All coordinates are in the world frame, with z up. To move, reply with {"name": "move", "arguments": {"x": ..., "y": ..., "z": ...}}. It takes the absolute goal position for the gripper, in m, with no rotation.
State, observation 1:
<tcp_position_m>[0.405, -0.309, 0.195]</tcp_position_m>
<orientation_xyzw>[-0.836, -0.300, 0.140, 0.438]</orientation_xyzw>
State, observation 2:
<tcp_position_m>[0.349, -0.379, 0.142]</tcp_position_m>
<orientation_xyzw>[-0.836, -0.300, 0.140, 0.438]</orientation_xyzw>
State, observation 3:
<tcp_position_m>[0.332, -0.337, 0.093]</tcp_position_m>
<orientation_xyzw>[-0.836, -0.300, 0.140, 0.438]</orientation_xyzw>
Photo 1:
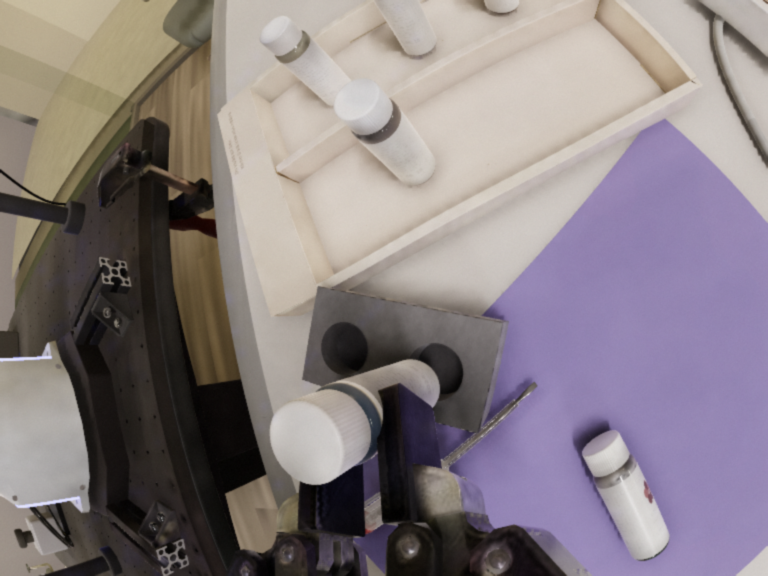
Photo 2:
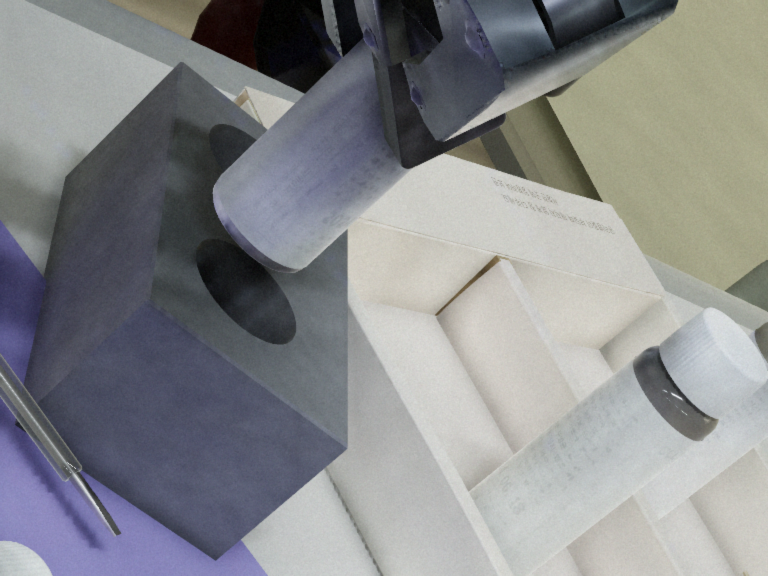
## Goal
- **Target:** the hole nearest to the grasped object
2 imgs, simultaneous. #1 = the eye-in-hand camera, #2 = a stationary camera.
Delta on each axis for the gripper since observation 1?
[-0.073, -0.028, -0.102]
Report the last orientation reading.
[-0.836, -0.300, 0.140, 0.438]
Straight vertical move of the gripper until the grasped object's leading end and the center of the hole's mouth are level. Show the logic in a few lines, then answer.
Now at [0.332, -0.337, 0.093]
Move by [0.000, 0.000, -0.009]
x: 0.332 + 0.000 = 0.332
y: -0.337 + 0.000 = -0.337
z: 0.093 - 0.009 = 0.084
Answer: {"name": "move", "arguments": {"x": 0.332, "y": -0.337, "z": 0.084}}
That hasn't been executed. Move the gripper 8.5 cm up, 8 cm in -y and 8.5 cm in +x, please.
{"name": "move", "arguments": {"x": 0.417, "y": -0.417, "z": 0.178}}
